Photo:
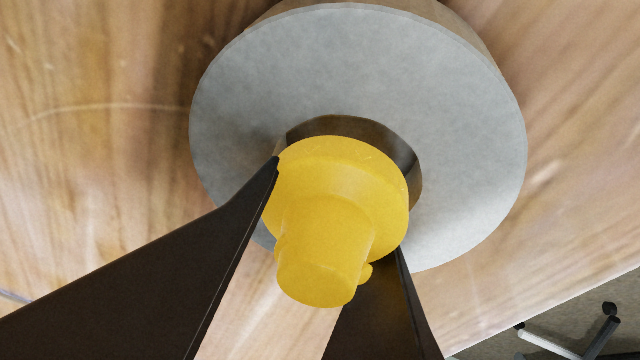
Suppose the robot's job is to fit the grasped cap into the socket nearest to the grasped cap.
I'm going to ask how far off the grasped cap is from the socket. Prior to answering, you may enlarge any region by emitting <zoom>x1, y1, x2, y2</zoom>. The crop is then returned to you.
<zoom>200, 80, 470, 350</zoom>
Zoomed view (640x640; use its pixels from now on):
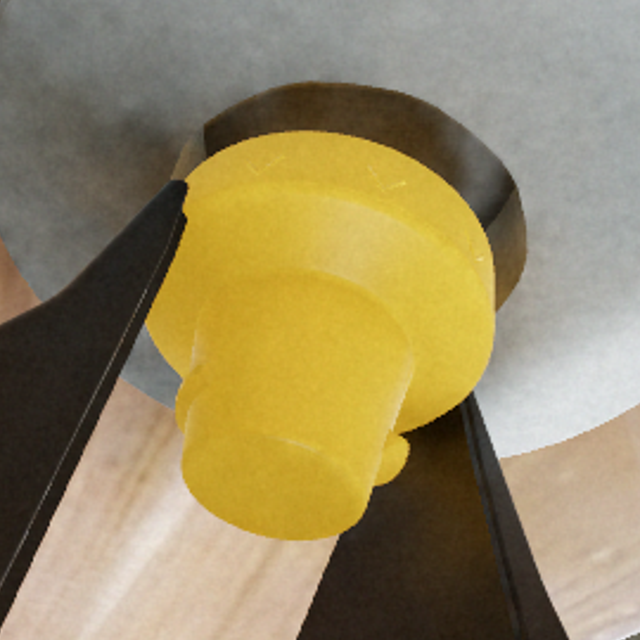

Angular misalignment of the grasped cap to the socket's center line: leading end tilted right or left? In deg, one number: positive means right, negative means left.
1

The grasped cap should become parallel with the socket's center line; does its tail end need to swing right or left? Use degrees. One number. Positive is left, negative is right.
-1
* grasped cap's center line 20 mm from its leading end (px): (292, 401)

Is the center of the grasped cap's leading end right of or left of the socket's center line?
left

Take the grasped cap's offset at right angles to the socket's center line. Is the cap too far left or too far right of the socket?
left
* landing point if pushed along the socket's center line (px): (324, 262)
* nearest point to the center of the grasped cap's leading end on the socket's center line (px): (337, 251)
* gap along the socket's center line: 1.7 mm

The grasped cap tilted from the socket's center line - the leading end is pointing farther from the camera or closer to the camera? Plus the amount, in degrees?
0°
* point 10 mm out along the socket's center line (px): (328, 300)
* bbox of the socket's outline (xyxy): [165, 81, 527, 363]

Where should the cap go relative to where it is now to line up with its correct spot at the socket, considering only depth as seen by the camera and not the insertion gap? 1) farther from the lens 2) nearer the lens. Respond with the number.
2

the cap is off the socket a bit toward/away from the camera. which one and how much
away, 3.8 mm
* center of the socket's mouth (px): (339, 242)
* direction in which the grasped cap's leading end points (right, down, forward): [0.19, -0.63, 0.75]
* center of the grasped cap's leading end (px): (322, 272)
